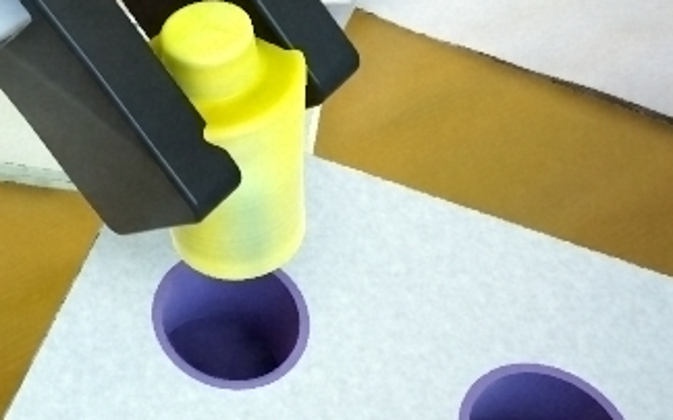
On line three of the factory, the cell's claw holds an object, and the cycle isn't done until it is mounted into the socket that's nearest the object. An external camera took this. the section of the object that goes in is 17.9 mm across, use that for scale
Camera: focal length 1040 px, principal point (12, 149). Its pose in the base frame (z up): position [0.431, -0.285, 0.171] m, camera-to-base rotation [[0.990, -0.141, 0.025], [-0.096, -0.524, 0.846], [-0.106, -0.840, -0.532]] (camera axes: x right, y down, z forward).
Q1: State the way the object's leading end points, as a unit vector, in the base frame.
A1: [0.17, 0.20, -0.96]

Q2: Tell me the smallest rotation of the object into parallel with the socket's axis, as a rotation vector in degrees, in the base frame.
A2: [10, 9, 4]

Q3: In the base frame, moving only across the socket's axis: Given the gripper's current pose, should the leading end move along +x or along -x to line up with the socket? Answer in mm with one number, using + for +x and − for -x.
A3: 1.1

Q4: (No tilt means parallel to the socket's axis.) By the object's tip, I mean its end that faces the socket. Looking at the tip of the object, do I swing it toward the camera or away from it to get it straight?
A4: Away

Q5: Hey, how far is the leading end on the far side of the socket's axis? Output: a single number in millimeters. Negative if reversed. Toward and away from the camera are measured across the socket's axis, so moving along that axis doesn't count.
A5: 0.7

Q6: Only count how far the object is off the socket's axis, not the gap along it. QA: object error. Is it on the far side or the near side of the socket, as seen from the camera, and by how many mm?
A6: Far side, 0.7 mm

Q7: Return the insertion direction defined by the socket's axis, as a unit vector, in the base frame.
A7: [0.00, 0.38, -0.93]

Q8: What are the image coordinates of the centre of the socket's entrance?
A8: (230, 316)

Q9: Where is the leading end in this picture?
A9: (237, 227)

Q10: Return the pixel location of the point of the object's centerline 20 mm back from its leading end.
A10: (218, 111)

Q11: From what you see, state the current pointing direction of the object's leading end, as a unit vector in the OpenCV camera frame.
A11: [0.25, 0.68, 0.69]

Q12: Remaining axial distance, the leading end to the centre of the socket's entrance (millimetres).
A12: 21.8 mm

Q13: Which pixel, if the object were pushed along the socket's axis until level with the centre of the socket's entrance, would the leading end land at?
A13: (219, 309)
